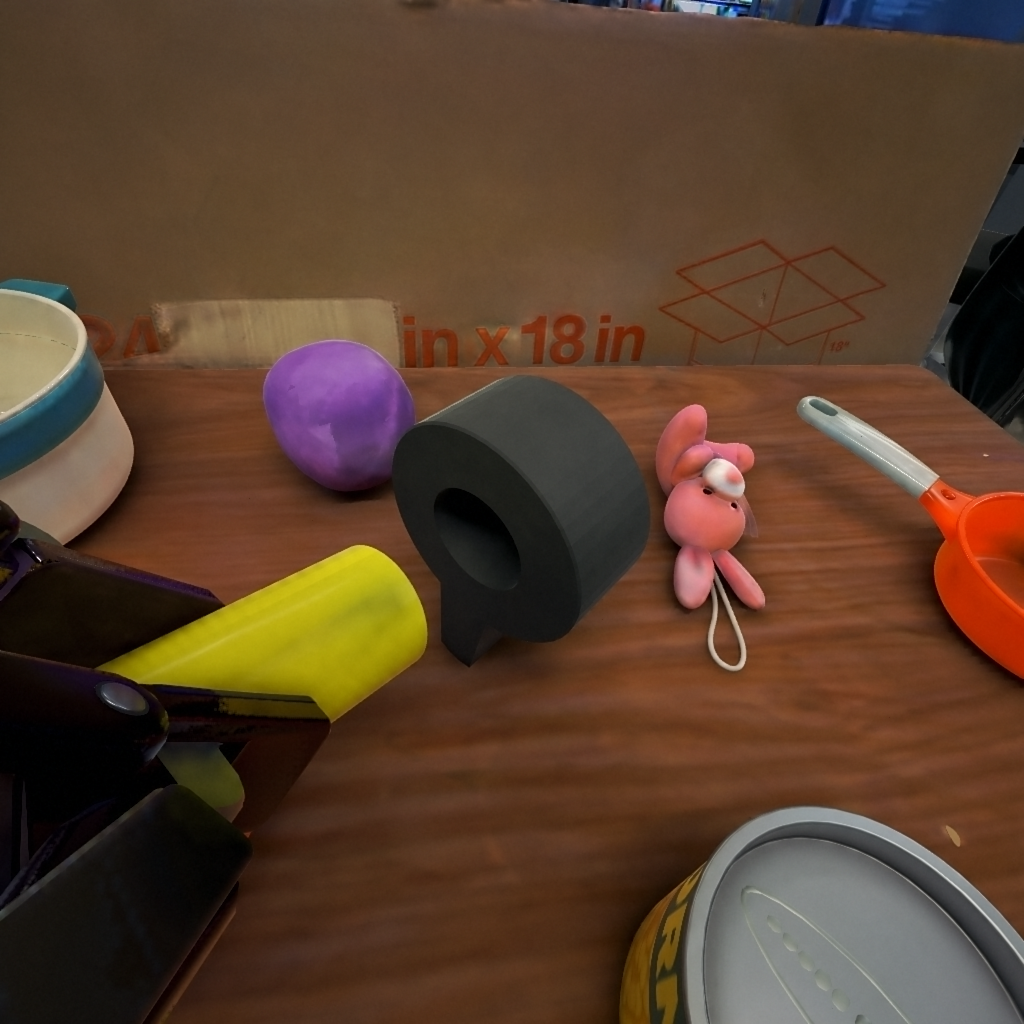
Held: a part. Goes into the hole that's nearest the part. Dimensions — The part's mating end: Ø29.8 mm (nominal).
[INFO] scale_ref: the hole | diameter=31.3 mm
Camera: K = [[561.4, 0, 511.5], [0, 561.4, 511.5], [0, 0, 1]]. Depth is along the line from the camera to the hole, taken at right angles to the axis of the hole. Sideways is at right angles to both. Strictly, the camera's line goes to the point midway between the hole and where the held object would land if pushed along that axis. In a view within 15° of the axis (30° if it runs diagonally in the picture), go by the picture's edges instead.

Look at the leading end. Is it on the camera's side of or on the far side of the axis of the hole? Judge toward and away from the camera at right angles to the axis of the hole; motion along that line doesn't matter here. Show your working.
Leading end at (381, 604), hole at (475, 540)
Gap along the axis ≈ 30.5 mm
Pushed straight in, it lands at (474, 535)
Its miss has a component of 2.9 px towards the camera
Scale that way ≈ 1.95 px/mm
Offset = 2.9 / 1.95 = 1.5 mm
Final answer: Camera's side
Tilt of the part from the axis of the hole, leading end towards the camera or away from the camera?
Away
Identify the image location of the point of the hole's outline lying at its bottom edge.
(511, 588)
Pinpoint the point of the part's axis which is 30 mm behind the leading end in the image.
(258, 677)
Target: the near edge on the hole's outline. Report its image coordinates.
(501, 520)
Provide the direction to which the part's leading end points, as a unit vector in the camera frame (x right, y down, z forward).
[0.61, -0.34, 0.72]
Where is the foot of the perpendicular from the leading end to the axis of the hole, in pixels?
(383, 610)
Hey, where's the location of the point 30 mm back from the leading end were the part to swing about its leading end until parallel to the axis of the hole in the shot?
(261, 695)
